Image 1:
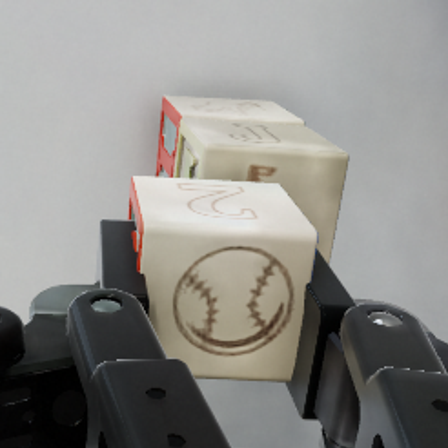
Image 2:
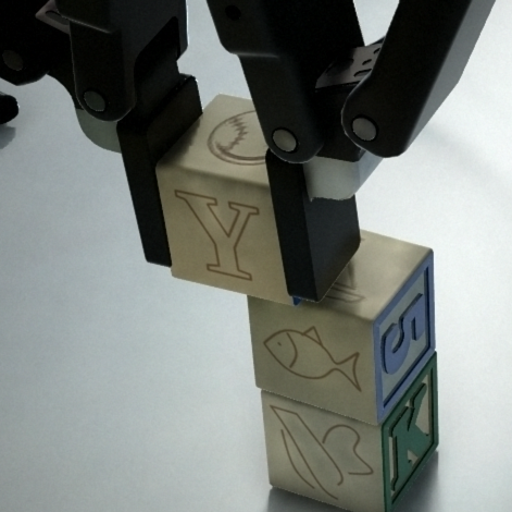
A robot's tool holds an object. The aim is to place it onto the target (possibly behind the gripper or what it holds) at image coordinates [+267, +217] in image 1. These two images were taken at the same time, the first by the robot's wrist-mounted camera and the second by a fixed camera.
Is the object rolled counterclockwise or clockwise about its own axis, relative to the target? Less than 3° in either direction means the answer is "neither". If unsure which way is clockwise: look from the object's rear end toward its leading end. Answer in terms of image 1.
neither
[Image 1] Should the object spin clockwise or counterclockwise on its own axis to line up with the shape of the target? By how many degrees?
1° clockwise
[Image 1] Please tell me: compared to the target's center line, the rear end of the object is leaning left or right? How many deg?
3° left
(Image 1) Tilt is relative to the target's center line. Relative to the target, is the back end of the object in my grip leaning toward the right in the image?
No
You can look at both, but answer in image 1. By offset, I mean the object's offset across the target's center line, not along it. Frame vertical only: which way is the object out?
Toward the bottom
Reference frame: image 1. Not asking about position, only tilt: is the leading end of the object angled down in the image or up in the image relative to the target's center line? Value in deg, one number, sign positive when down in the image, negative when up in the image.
-1
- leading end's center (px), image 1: [197, 245]
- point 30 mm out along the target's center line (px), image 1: [313, 269]
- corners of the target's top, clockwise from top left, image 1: [203, 143], [351, 153], [327, 286], [186, 279]
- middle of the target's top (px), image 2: [340, 265]
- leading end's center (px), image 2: [266, 255]
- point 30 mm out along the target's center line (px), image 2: [333, 148]
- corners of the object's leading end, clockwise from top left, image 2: [239, 204], [359, 230], [295, 309], [171, 280]
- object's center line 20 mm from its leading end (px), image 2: [254, 178]
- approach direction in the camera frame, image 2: [0.03, 0.79, 0.62]
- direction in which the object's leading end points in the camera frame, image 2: [0.09, 0.78, 0.62]
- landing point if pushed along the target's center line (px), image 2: [267, 264]
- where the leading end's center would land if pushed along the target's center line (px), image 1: [195, 241]
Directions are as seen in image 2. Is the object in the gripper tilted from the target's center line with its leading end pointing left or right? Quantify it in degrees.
3° right
